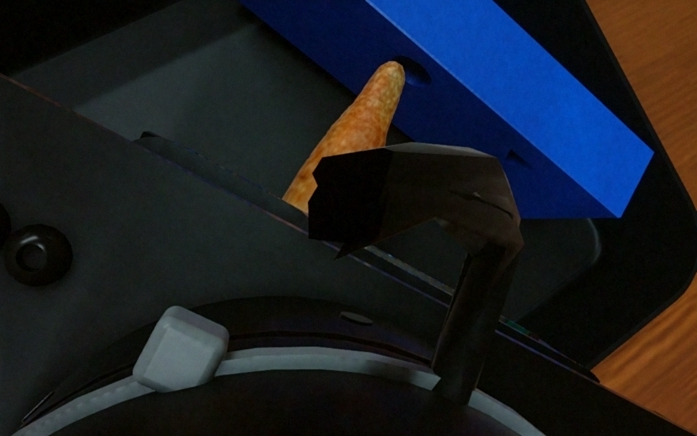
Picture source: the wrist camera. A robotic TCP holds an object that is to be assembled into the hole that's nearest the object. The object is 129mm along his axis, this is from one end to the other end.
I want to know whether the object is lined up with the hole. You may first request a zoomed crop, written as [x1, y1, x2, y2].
[280, 0, 480, 200]
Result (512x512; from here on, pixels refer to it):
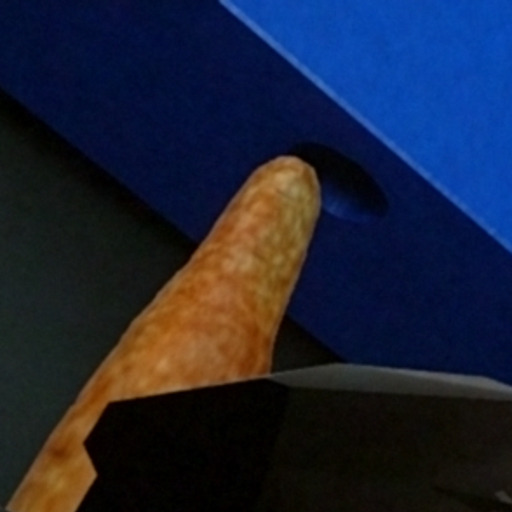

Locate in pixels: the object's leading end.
(302, 159)

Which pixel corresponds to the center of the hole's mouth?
(335, 184)

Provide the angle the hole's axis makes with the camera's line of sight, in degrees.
63

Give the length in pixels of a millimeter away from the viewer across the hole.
4.1

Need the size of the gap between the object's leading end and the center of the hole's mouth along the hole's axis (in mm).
3.2

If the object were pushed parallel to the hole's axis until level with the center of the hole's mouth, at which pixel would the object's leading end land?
(317, 137)

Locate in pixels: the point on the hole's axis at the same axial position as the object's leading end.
(321, 205)

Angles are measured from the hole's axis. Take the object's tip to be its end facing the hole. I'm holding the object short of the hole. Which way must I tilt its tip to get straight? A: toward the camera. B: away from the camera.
B

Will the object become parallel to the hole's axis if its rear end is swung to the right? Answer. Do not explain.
no

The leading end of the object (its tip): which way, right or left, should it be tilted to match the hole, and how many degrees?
Right, 5°

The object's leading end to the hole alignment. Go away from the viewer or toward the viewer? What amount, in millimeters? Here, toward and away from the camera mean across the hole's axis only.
6.6 mm away
